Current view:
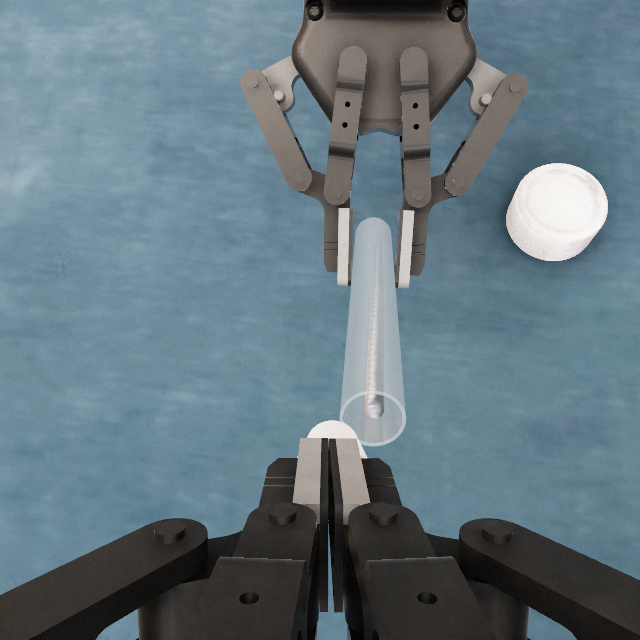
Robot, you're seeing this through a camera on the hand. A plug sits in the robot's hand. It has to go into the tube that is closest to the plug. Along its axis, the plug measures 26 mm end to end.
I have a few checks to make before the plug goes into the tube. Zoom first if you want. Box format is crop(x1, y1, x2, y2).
crop(200, 290, 420, 510)
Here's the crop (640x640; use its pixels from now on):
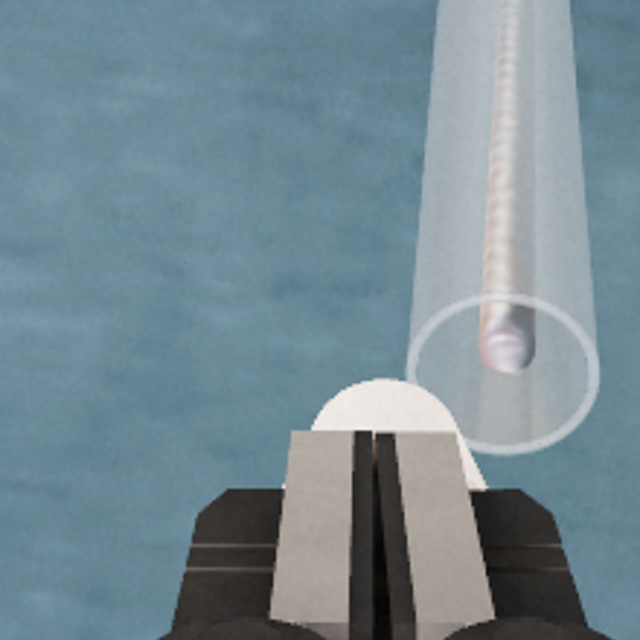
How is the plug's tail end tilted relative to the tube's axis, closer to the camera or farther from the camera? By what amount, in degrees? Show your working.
Leading end at (384, 451)
10 mm back along its center line: (384, 489)
If it were straight, that would be at (379, 515)
The difference has a component of 23.3 px closer to the camera
At about 8.68 px/mm, that's 23.3 / 8.68 = 2.7 mm
Its tail end leans asin(2.7 / 10) = 16° that way, so its leading end points farther from the camera
Final answer: closer, 16°
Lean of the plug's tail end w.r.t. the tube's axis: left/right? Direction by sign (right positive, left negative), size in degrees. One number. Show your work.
Leading end at (384, 451)
10 mm back along its center line: (384, 489)
If it were straight, that would be at (379, 515)
The difference has a component of 5.1 px right
At about 10.71 px/mm, that's 5.1 / 10.71 = 0.5 mm
Its tail end leans asin(0.5 / 10) = 3° that way, so its leading end points left
Final answer: +3
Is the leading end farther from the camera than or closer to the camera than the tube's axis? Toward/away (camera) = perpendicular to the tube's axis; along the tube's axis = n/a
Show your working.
Leading end at (384, 451), tube at (502, 377)
Gap along the axis ≈ 20.4 mm
Pushed straight in, it lands at (394, 338)
Its miss has a component of 33.7 px closer to the camera
Scale that way ≈ 7.76 px/mm
Offset = 33.7 / 7.76 = 4.3 mm
Final answer: closer
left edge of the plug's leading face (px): (307, 448)
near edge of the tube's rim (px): (506, 304)
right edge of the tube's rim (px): (588, 381)
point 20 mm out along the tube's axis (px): (503, 491)
